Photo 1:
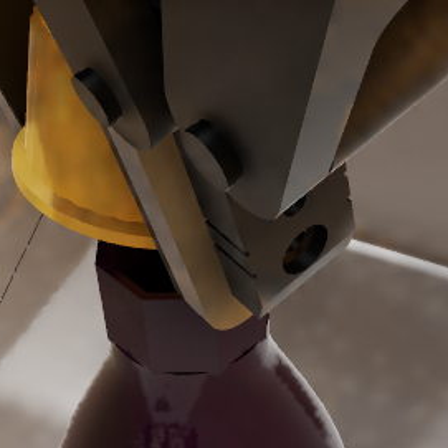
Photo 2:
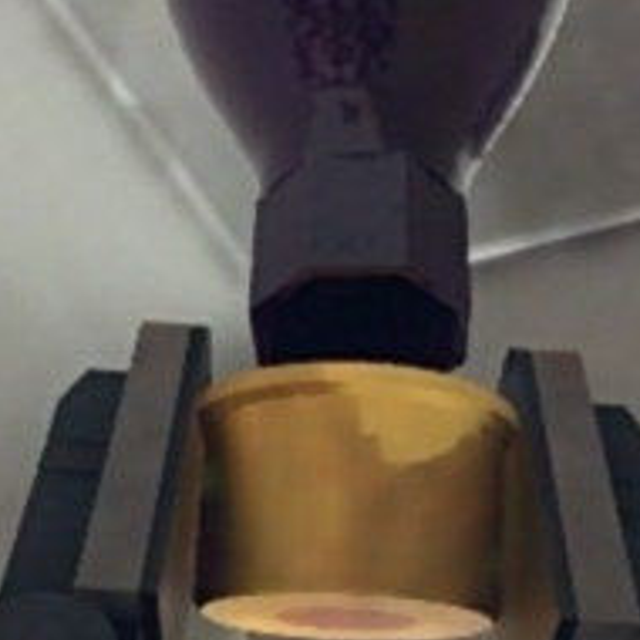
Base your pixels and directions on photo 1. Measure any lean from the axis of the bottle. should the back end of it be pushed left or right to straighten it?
left
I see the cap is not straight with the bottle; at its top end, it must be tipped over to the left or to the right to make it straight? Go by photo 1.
It must be tipped to the left.
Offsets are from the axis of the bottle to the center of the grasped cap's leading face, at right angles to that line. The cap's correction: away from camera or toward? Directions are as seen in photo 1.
Away from the camera.
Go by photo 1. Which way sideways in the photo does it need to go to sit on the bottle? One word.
right
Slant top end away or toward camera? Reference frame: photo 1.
toward
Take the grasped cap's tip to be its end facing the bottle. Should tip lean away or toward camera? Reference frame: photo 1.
away
